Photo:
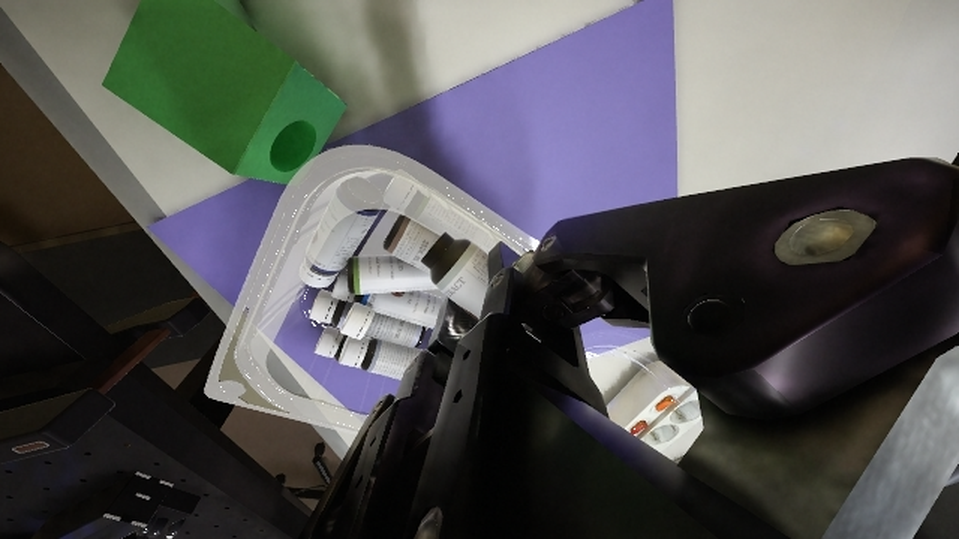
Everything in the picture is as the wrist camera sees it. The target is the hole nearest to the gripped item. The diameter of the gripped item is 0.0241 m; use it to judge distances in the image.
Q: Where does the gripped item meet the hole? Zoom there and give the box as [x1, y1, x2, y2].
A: [60, 50, 530, 520]
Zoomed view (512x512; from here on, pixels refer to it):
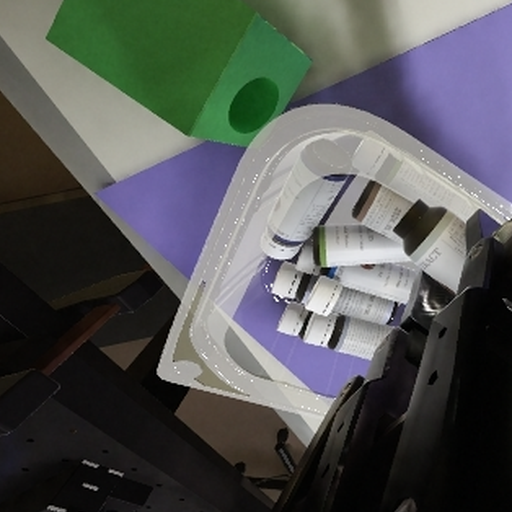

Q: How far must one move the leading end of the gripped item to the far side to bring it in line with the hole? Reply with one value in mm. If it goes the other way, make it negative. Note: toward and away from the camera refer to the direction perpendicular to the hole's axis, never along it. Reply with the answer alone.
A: 13.6

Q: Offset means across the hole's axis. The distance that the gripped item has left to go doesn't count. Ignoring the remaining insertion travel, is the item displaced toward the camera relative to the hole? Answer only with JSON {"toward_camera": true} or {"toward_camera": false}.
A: {"toward_camera": true}

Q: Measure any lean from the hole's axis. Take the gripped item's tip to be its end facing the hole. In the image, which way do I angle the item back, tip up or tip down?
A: Tip down

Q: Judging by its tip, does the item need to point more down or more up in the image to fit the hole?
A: down

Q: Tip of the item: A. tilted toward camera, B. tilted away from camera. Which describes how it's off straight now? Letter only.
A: A

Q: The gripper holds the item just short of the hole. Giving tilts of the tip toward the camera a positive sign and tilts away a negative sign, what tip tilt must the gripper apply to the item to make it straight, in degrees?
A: -3°
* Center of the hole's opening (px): [255, 106]
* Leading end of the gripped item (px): [405, 214]
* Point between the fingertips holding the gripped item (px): [466, 255]
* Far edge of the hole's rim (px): [270, 117]
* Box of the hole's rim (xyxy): [228, 77, 278, 133]
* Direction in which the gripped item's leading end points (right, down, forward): [-0.76, -0.63, -0.14]
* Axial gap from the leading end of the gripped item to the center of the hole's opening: 73.8 mm
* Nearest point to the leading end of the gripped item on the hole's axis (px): [408, 215]
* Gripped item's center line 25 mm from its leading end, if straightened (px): [459, 252]
